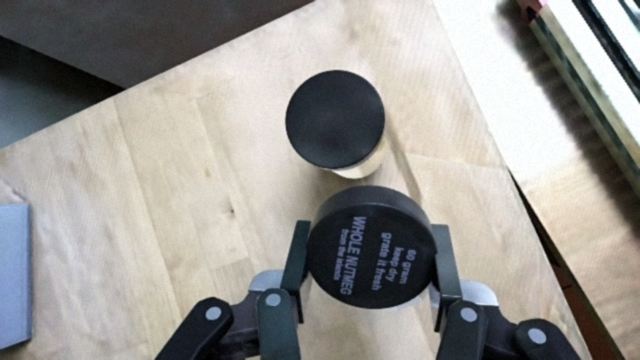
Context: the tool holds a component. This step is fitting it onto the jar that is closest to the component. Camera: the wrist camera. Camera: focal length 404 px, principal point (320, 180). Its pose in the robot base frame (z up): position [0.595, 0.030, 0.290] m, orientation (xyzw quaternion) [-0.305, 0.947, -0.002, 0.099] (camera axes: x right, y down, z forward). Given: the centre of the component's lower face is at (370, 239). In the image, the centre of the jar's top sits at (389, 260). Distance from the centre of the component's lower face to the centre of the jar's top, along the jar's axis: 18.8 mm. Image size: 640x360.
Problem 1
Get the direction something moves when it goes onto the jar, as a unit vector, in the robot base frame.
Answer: [0.00, 0.00, -1.00]

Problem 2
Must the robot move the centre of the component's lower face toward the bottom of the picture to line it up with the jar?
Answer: yes

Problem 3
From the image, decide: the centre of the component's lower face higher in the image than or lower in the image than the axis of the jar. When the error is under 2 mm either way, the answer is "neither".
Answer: higher

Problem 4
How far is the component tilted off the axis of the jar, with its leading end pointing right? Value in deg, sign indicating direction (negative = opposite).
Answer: -3

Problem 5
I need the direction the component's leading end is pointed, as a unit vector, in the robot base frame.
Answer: [0.34, -0.38, -0.86]

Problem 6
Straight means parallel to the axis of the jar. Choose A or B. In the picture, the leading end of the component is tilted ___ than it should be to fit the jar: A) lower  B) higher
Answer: B

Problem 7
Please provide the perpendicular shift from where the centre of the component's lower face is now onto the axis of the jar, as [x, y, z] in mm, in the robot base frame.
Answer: [-12.2, 4.5, 0.0]

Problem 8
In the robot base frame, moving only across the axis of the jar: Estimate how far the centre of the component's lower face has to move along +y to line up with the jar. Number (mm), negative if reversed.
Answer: +4.5

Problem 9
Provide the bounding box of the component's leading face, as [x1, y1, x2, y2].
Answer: [309, 185, 433, 287]

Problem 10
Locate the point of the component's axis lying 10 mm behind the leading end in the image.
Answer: (370, 254)

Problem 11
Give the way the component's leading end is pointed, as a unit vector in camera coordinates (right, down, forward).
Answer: [0.11, -0.45, 0.89]

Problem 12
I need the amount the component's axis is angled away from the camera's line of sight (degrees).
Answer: 35°

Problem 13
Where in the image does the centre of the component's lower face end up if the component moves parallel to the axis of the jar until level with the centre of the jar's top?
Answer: (372, 236)

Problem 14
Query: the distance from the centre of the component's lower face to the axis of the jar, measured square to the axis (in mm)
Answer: 13.0 mm
